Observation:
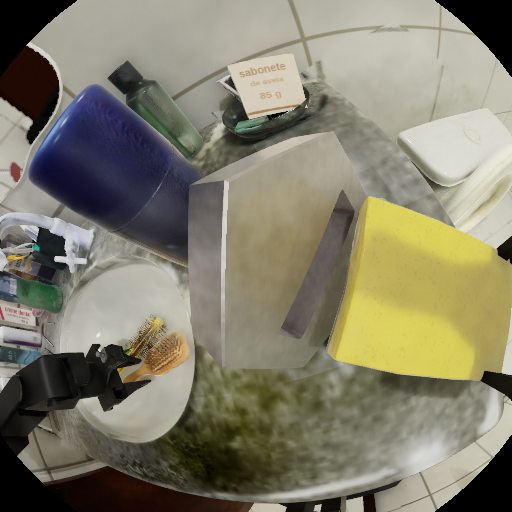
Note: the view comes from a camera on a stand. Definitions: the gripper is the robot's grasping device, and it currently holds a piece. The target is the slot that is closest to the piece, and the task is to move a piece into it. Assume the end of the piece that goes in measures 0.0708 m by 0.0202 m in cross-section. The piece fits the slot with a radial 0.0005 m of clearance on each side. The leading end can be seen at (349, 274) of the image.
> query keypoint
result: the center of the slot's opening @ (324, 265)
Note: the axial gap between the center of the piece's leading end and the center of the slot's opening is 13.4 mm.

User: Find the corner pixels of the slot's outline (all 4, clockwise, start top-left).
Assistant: (341, 186), (355, 211), (301, 339), (277, 334)

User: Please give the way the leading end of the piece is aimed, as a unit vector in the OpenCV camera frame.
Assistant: [-0.94, -0.26, 0.22]

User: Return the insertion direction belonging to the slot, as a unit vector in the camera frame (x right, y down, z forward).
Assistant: [-0.64, -0.22, 0.74]

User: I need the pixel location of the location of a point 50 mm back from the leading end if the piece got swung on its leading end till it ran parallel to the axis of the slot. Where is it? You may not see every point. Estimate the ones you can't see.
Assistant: (464, 310)

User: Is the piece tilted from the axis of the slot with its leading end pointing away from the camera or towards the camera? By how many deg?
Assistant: towards, 35°

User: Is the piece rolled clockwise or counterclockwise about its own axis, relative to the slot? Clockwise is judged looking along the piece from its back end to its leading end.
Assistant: clockwise
